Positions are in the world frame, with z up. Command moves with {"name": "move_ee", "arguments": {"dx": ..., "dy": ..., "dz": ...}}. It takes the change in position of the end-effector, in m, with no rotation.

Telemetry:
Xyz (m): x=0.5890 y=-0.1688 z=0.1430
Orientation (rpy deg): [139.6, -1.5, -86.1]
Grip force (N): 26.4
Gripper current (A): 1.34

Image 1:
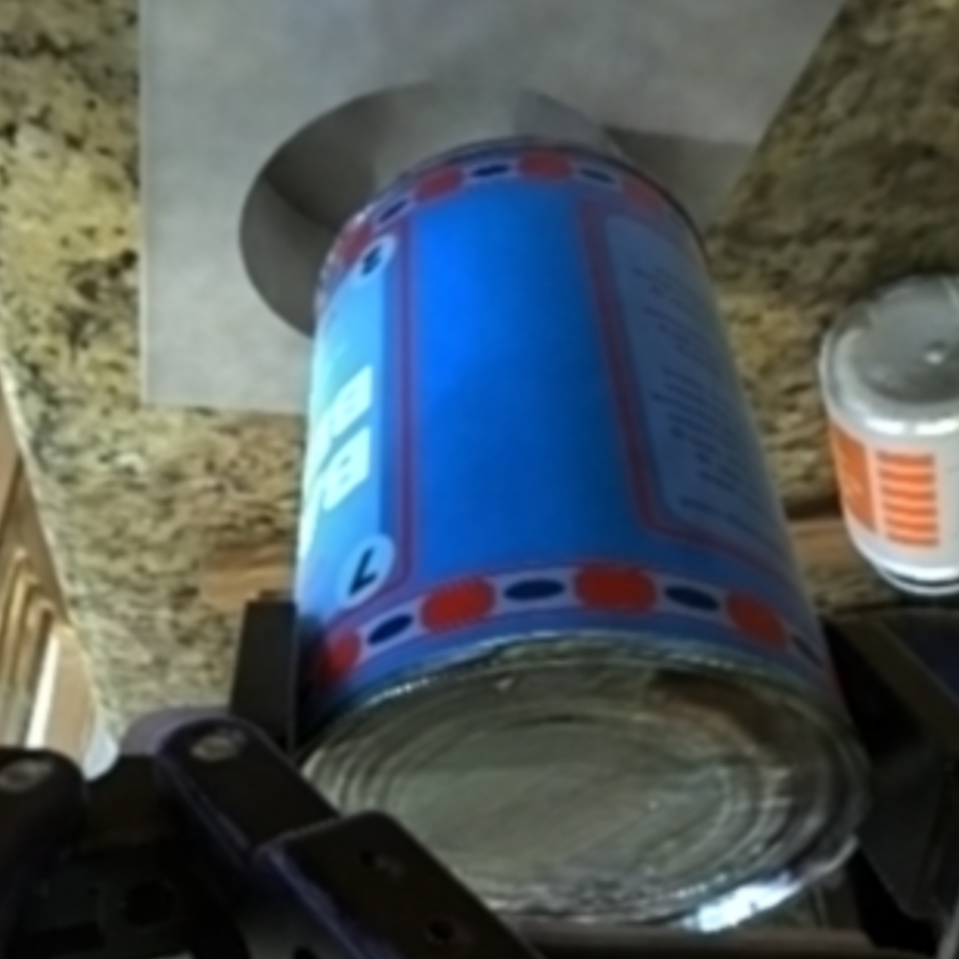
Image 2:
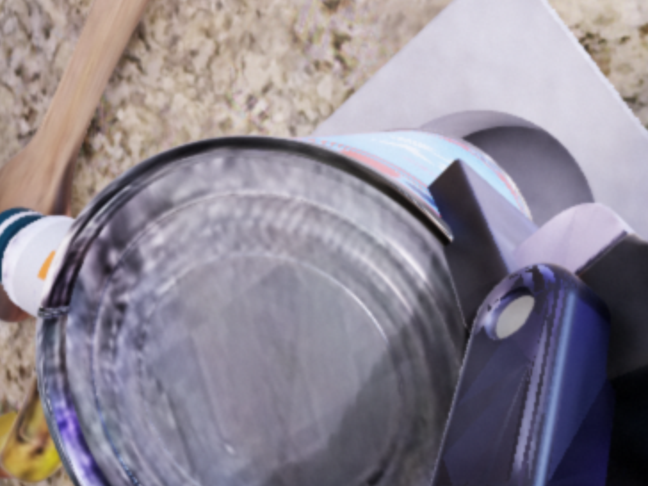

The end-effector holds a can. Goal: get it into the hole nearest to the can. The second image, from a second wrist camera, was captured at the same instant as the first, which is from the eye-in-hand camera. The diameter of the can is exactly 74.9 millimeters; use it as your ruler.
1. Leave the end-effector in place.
{"name": "move_ee", "arguments": {"dx": 0.0000, "dy": 0.0000, "dz": 0.0000}}

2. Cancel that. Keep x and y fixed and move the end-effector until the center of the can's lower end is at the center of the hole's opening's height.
{"name": "move_ee", "arguments": {"dx": 0.0000, "dy": 0.0000, "dz": -0.0155}}
